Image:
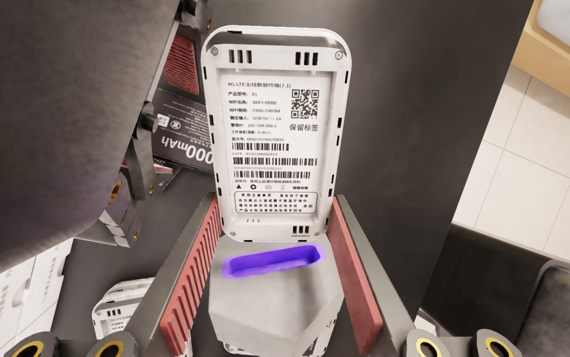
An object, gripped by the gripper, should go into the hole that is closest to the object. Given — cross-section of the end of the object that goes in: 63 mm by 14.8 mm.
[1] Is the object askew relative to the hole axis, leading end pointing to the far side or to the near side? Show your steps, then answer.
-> Leading end at x=275, y=238
50 mm back along its center line: x=276, y=163
If it were straight, that would be at x=275, y=169
The difference has a component of 6.8 px to the far side
At about 1.02 px/mm, that's 6.8 / 1.02 = 6.7 mm
Its tail end leans asin(6.7 / 50) = 8° that way, so its leading end points to the near side
Answer: Near side

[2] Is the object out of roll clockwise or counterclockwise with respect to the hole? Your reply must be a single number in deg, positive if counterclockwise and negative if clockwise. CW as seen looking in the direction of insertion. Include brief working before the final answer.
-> Across its leading end, its midline runs from x=237, y=238 to x=312, y=237
Matched to the hole, that would run from x=237, y=243 to x=311, y=233
So it's rolled about 11° clockwise
Answer: -11

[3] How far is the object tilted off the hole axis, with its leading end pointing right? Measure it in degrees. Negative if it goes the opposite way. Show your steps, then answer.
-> Leading end at x=275, y=238
50 mm back along its center line: x=276, y=163
If it were straight, that would be at x=275, y=169
The difference has a component of 0.4 px right
At about 1.96 px/mm, that's 0.4 / 1.96 = 0.2 mm
Its tail end leans asin(0.2 / 50) = 0° that way
Answer: 0

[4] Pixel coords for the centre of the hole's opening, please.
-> x=275, y=260

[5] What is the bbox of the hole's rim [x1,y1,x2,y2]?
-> [228, 245, 320, 276]

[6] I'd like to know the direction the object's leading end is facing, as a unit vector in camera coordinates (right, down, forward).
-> [-0.03, 0.90, 0.45]

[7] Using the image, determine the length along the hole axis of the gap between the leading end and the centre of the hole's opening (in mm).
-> 25.7 mm

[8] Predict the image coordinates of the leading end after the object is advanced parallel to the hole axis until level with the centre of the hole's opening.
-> x=275, y=263

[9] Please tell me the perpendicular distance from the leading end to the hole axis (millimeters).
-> 2.8 mm
